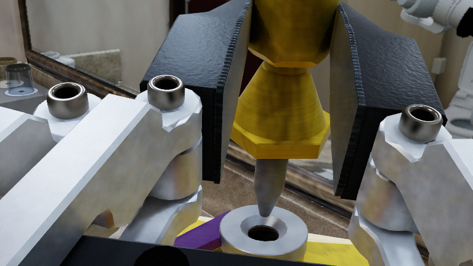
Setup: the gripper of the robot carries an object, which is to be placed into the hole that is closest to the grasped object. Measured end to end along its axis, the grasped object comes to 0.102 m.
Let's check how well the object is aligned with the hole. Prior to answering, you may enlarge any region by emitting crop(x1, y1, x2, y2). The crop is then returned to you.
crop(210, 146, 330, 266)
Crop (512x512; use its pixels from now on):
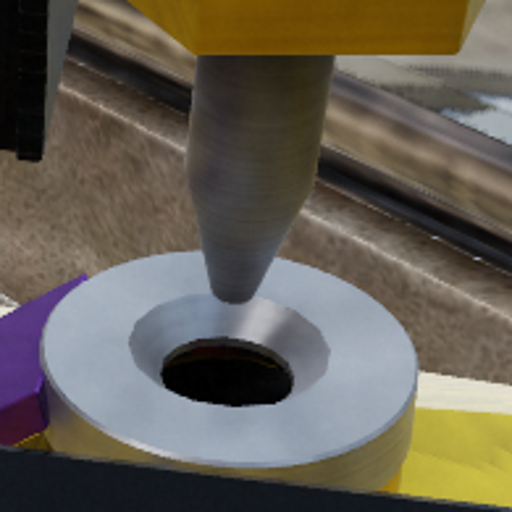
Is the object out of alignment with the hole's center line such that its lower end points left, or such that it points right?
left
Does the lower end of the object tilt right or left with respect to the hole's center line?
left
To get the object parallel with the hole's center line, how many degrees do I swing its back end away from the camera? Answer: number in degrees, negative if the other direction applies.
+9.5
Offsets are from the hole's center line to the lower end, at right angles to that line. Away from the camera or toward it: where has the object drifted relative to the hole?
Away from it
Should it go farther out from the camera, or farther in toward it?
Farther in toward the camera, 1.6 mm.
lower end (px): [232, 288]
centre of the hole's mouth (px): [229, 347]
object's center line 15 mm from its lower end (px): [254, 138]
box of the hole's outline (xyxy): [136, 297, 320, 402]
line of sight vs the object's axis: 48.8°
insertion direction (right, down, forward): [-0.04, 0.93, 0.37]
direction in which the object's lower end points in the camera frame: [-0.07, 0.85, 0.52]
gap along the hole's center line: 4.4 mm
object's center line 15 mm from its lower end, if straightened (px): [244, 119]
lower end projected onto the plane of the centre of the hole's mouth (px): [229, 335]
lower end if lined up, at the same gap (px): [232, 299]
